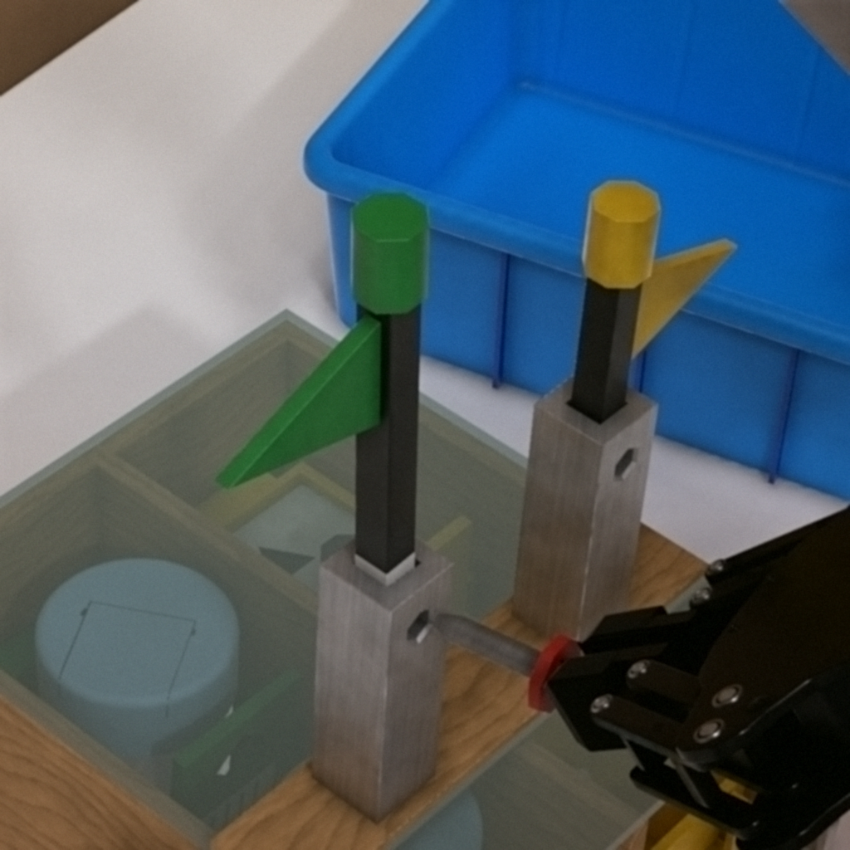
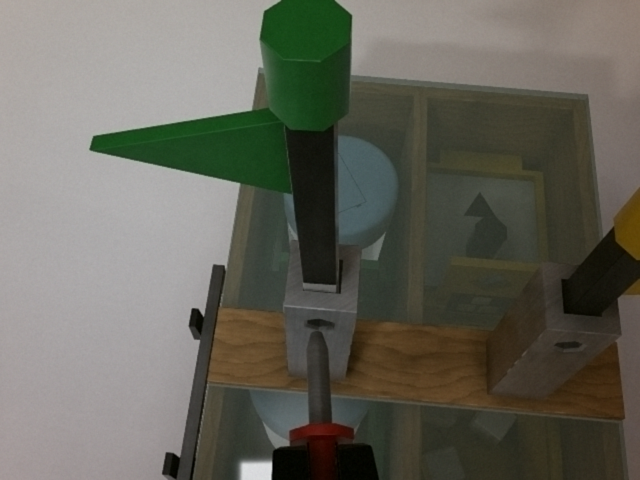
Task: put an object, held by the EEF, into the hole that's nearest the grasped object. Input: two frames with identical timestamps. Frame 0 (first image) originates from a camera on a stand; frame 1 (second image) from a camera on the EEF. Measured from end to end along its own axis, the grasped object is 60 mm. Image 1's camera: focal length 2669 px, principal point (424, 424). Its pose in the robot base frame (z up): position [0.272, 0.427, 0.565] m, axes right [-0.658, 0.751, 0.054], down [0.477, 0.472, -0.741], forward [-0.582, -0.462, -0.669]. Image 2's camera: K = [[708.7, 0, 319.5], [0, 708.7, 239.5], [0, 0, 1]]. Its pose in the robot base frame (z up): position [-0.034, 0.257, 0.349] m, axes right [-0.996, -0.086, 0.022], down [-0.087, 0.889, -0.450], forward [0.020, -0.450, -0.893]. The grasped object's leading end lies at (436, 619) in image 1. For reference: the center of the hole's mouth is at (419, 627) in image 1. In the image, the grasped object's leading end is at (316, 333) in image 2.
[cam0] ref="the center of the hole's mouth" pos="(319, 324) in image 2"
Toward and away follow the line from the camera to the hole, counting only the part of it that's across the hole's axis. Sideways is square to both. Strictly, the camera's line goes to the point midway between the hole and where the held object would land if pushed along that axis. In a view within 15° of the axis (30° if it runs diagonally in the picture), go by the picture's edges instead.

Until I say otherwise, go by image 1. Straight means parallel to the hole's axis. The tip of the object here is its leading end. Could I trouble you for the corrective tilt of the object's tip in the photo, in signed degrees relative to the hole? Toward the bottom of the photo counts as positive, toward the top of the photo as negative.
-9°
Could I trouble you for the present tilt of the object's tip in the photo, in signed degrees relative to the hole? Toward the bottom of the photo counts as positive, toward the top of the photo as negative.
+9°
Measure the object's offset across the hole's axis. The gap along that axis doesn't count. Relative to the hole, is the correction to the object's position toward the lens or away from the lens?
Away from the lens
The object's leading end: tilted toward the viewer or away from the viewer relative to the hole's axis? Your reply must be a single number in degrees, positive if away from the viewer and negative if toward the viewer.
-1
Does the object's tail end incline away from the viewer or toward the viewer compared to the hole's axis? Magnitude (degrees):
away, 1°
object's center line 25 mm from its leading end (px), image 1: (539, 667)
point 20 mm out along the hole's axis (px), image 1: (493, 676)
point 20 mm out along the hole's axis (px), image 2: (312, 394)
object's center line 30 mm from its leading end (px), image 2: (321, 444)
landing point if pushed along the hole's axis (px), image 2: (317, 316)
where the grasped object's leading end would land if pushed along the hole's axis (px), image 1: (419, 608)
